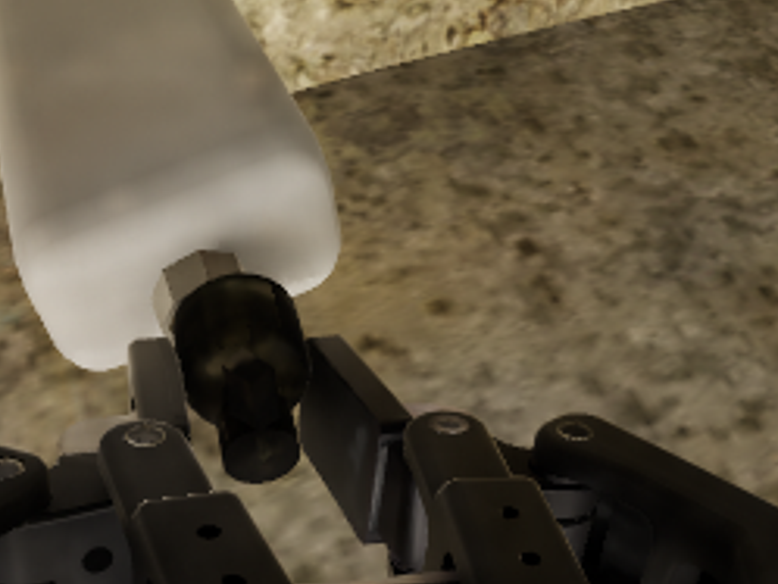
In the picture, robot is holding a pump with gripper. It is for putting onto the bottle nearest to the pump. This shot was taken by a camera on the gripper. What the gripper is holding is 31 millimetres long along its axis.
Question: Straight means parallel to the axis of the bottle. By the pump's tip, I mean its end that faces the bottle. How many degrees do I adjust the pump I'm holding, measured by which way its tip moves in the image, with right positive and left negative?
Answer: -6°

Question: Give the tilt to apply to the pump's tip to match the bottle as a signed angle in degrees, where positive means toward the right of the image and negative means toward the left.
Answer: -6°

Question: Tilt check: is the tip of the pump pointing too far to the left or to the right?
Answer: right

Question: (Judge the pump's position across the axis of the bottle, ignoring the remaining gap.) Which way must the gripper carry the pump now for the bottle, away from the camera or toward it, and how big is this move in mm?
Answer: Away from the camera, 3.9 mm.

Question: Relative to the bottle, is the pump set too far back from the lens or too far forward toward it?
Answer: Too far forward toward the lens, 3.9 mm.

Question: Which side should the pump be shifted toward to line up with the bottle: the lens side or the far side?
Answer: the far side

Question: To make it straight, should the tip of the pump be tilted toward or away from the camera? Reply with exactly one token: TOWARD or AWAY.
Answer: TOWARD

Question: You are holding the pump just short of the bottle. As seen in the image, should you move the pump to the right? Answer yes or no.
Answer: No
